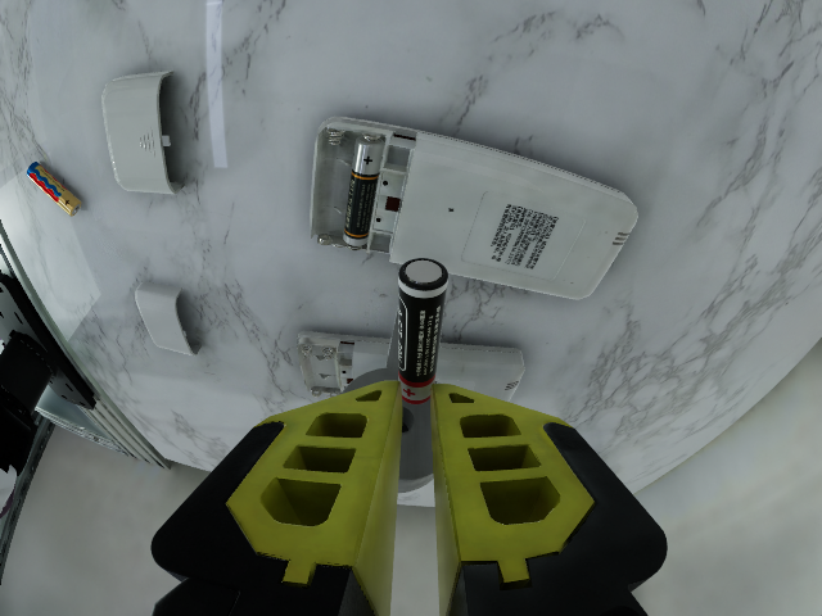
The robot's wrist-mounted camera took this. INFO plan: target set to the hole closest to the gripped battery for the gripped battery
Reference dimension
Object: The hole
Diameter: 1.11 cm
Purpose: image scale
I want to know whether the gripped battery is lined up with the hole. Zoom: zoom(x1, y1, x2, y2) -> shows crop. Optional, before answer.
zoom(300, 270, 520, 490)
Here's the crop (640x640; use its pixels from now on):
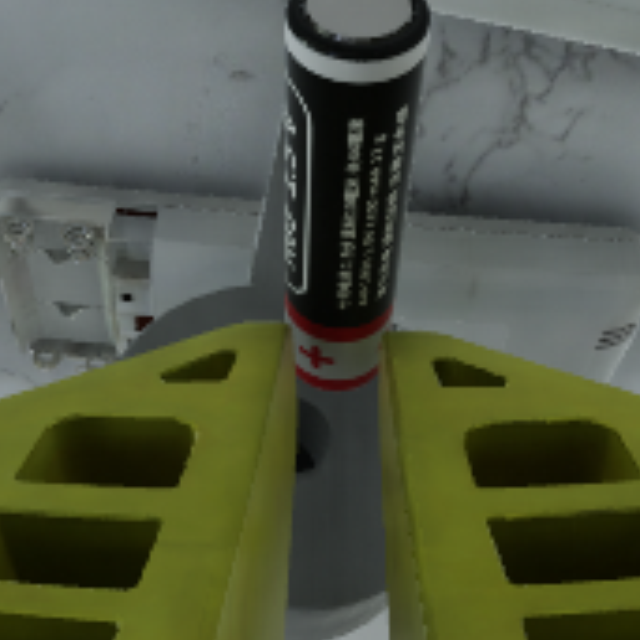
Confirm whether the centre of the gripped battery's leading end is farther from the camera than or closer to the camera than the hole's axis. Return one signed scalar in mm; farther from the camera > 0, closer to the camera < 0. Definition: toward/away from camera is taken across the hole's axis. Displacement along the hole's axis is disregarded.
-5.8
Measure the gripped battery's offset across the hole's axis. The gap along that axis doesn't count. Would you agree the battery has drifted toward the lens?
Yes
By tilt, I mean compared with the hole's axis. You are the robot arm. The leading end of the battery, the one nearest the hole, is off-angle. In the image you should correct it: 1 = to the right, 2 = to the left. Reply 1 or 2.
2
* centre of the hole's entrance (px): (287, 433)
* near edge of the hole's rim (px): (273, 469)
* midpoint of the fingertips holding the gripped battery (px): (338, 347)
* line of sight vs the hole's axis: 30°
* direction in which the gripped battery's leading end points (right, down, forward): [-0.03, 0.72, 0.70]
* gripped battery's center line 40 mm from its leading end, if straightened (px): (450, 65)
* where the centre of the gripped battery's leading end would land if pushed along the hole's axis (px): (285, 476)
